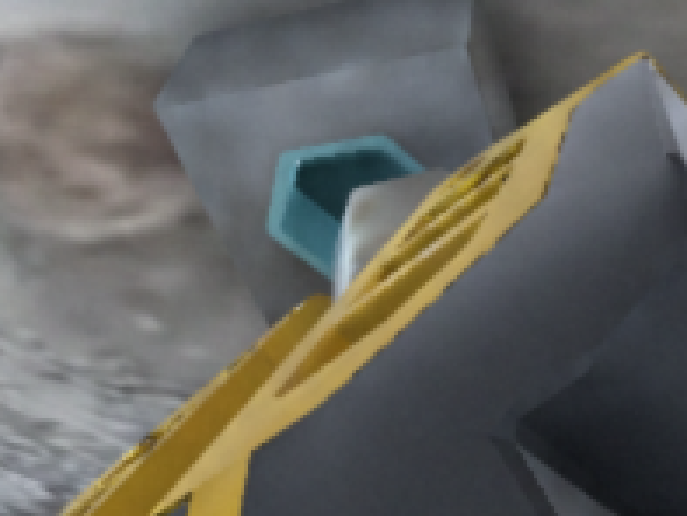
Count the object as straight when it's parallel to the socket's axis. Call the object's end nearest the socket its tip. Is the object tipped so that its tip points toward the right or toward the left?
Its tip points toward the left.
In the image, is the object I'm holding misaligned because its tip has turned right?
No
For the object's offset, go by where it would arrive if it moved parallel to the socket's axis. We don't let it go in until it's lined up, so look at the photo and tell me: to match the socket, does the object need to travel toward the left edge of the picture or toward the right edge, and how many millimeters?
Toward the left edge, 7 mm
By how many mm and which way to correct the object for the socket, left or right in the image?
7 mm left
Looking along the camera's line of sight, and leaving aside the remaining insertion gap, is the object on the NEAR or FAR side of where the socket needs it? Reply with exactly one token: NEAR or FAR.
NEAR
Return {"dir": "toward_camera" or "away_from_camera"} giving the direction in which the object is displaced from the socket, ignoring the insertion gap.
{"dir": "toward_camera"}
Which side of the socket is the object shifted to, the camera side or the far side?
The camera side, 3 mm.
